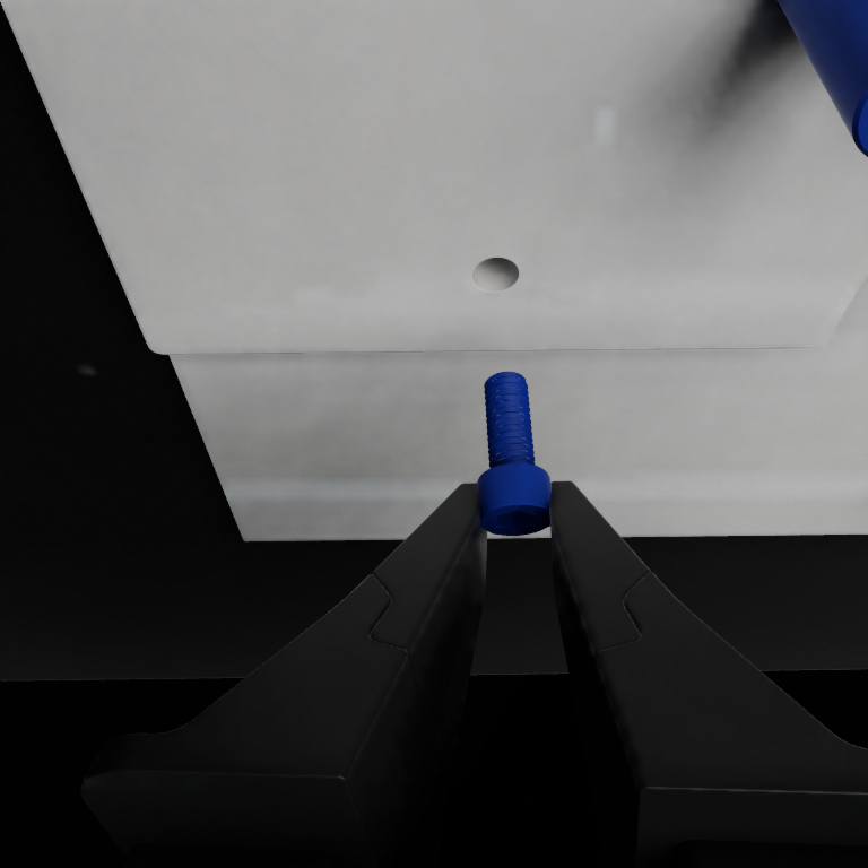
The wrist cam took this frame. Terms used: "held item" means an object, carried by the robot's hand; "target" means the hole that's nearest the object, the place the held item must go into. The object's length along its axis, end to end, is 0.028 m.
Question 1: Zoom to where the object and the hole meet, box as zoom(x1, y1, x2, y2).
zoom(320, 150, 750, 580)
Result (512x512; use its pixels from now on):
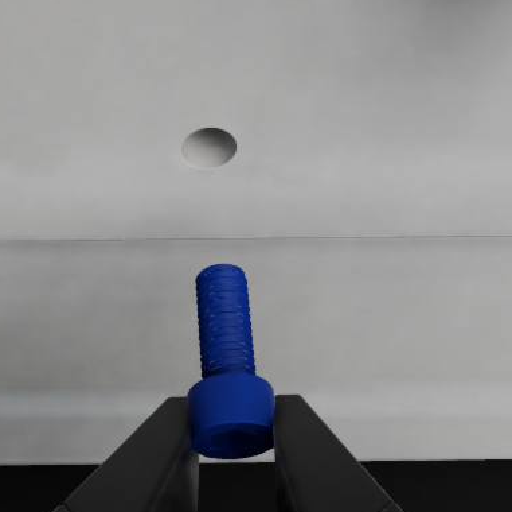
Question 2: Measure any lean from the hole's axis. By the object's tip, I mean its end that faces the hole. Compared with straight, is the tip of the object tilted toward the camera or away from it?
The tip is tilted 4° toward the camera.
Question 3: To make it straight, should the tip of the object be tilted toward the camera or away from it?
The tip should be tilted 4° away from the camera.
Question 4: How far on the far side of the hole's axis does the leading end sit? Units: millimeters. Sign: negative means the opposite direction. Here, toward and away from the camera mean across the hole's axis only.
5.3
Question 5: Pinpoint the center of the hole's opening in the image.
(209, 149)
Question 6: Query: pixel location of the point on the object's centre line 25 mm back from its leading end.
(232, 422)
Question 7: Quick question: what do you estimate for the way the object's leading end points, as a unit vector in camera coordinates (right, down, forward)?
[-0.02, -0.85, 0.52]
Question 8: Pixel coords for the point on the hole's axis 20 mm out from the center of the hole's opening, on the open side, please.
(216, 238)
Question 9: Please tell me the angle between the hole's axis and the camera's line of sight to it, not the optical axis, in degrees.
43 deg
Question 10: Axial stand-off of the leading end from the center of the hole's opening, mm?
23.7 mm
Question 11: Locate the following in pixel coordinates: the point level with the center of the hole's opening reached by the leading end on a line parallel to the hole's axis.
(211, 172)
